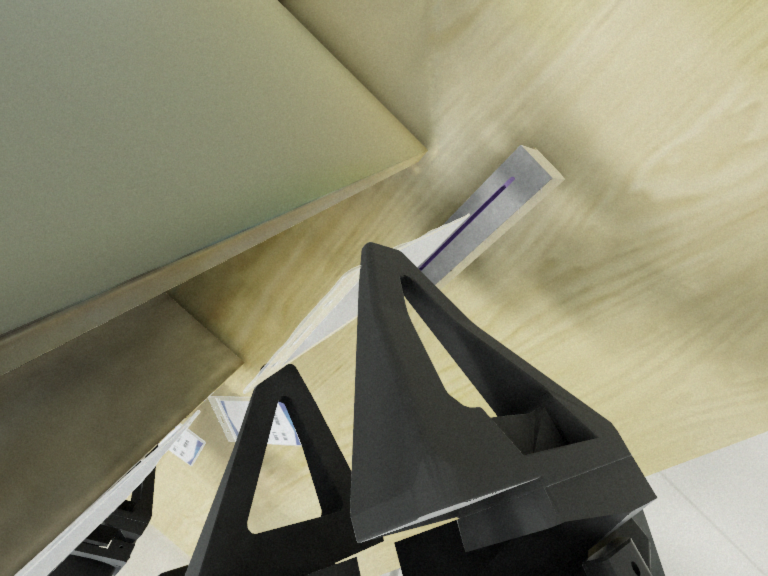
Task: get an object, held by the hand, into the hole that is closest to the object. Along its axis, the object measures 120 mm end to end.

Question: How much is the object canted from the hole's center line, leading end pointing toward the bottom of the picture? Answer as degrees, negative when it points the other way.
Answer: -6
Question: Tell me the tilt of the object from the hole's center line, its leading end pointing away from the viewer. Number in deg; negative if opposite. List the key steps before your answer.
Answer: Leading end at [426, 258]
50 mm back along its center line: [385, 282]
If it were straight, that would be at [378, 274]
The difference has a component of 4.6 px toward the viewer
At about 1.69 px/mm, that's 4.6 / 1.69 = 2.7 mm
Its rear end leans asin(2.7 / 50) = 3° that way, so its leading end points away from the viewer
So: 3
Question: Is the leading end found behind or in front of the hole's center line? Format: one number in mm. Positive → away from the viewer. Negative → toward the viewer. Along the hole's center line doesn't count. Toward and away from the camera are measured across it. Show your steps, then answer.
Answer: Leading end at [426, 258], hole at [458, 231]
Gap along the axis ≈ 25.8 mm
Pushed straight in, it lands at [444, 251]
Its miss has a component of 18.8 px away from the viewer
Scale that way ≈ 1.47 px/mm
Offset = 18.8 / 1.47 = 12.8 mm
So: 12.8
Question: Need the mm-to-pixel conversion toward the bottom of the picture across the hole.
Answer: 1.6
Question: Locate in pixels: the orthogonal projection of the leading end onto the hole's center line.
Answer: [440, 236]
